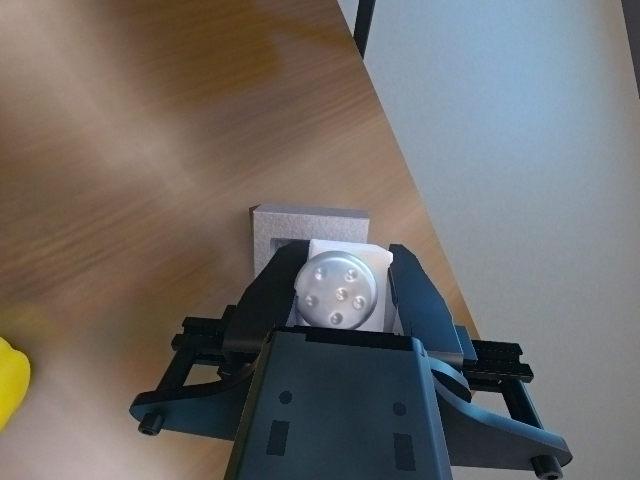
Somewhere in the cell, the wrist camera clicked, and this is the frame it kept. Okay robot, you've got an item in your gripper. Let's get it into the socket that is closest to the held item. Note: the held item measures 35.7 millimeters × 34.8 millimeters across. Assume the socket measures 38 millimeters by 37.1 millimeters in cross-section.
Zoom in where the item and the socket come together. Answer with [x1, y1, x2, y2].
[180, 140, 480, 440]
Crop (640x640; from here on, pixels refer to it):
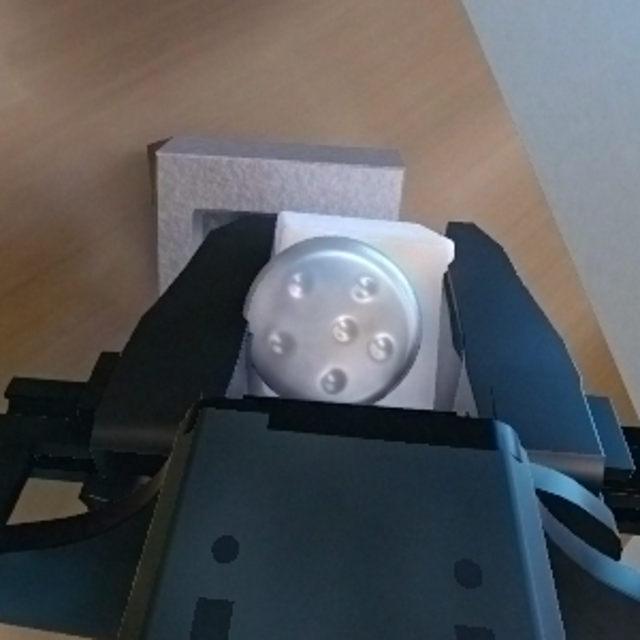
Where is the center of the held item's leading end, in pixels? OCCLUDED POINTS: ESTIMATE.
(340, 287)
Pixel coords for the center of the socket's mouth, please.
(261, 280)
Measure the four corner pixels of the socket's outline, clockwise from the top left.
(189, 207), (339, 217), (330, 349), (189, 339)
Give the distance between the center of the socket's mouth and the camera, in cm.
16.9 cm
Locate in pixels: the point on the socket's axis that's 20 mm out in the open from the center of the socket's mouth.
(252, 315)
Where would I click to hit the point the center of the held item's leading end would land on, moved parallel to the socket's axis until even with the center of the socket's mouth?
(340, 275)
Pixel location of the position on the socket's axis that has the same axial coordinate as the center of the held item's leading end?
(258, 293)
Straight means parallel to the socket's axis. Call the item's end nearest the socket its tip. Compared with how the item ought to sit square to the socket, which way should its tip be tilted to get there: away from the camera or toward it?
Toward it
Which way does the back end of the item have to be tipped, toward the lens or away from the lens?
Away from the lens
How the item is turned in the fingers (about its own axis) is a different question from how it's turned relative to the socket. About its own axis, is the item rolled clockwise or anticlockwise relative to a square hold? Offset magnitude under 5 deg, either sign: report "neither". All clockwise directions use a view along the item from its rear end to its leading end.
neither
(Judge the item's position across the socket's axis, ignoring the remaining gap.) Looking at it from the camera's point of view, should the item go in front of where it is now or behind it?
behind
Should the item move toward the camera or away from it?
away
